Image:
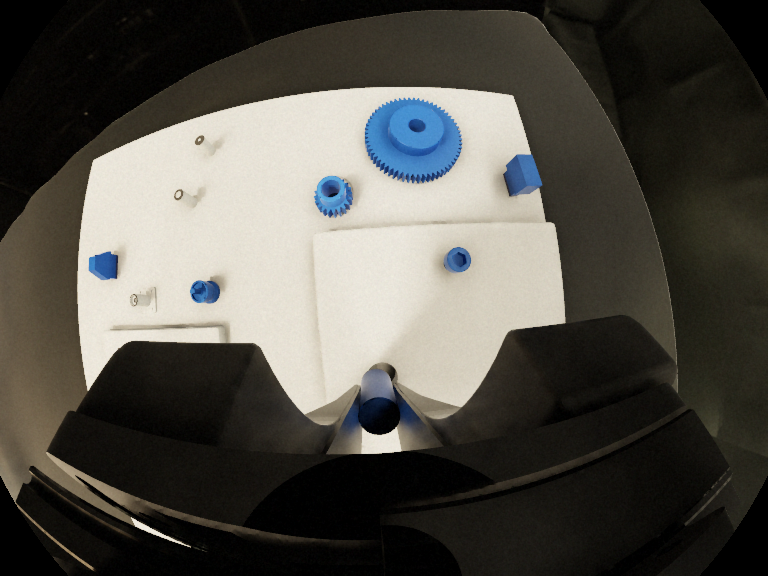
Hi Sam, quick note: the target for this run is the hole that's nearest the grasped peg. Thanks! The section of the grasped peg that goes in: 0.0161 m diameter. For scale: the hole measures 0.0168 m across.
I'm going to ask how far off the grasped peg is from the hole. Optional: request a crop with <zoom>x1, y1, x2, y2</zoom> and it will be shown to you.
<zoom>330, 340, 430, 440</zoom>
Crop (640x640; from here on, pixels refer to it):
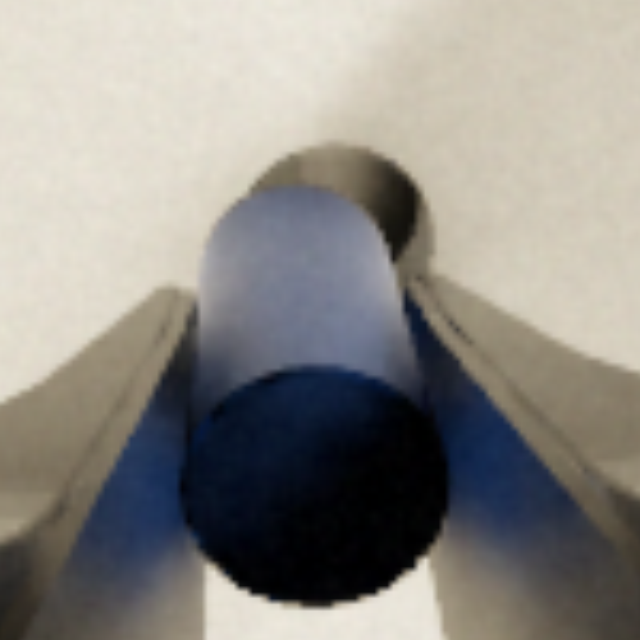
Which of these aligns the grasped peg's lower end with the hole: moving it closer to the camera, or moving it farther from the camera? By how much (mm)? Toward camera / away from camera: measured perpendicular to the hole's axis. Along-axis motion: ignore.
2.2 mm closer
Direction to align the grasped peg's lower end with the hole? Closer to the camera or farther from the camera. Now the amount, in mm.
2.2 mm closer
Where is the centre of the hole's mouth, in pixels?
[334, 241]
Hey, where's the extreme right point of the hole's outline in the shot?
[433, 228]
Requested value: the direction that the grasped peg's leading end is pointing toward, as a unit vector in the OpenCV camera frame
[-0.05, 0.05, 1.00]
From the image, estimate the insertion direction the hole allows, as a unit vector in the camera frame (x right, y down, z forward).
[-0.05, 0.05, 1.00]
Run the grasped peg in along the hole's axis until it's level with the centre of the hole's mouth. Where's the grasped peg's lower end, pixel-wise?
[294, 271]
